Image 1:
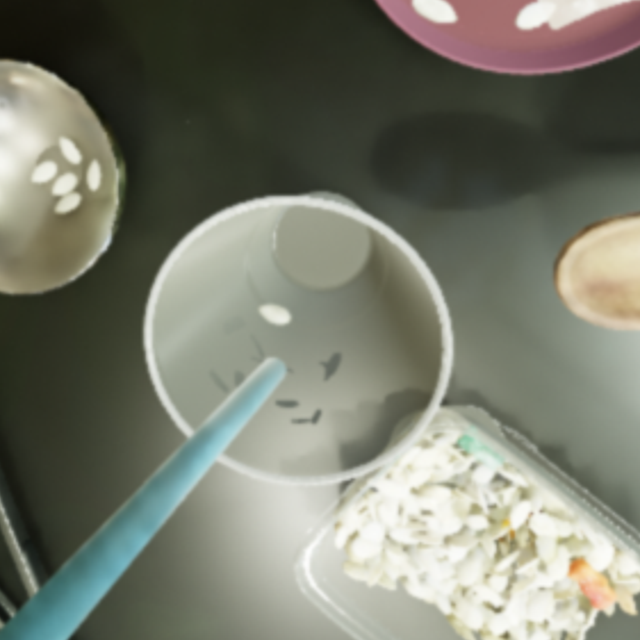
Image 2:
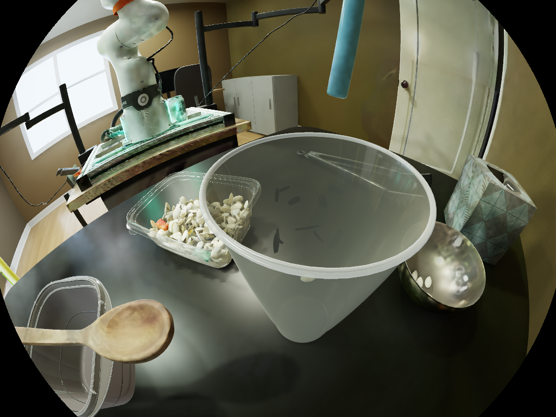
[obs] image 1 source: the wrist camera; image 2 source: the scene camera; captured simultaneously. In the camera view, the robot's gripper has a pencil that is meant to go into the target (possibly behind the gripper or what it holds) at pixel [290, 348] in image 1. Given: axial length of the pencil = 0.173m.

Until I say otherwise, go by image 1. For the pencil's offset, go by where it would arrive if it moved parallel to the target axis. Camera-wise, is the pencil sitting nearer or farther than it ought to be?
nearer
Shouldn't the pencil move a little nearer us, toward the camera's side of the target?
No
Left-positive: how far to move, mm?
-2.5 mm
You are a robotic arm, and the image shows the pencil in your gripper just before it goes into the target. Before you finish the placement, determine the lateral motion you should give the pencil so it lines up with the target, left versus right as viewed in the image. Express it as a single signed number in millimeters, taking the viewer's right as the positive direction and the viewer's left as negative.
+2.5 mm
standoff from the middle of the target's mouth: 29.9 mm
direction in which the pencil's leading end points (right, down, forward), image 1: [0.36, -0.15, 0.92]
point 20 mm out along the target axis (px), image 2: [323, 121]
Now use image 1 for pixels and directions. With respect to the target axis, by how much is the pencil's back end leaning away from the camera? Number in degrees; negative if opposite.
-2
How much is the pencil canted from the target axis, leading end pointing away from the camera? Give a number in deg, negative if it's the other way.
2
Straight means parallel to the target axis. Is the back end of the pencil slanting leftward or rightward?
It slants leftward.
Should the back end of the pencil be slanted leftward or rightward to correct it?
It should be slanted rightward.
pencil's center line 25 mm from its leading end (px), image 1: [246, 400]
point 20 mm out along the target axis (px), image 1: [283, 373]
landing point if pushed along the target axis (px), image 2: [330, 174]
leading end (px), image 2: [336, 96]
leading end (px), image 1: [275, 368]
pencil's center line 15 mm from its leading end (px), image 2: [345, 54]
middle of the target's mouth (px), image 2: [321, 168]
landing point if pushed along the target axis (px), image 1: [286, 332]
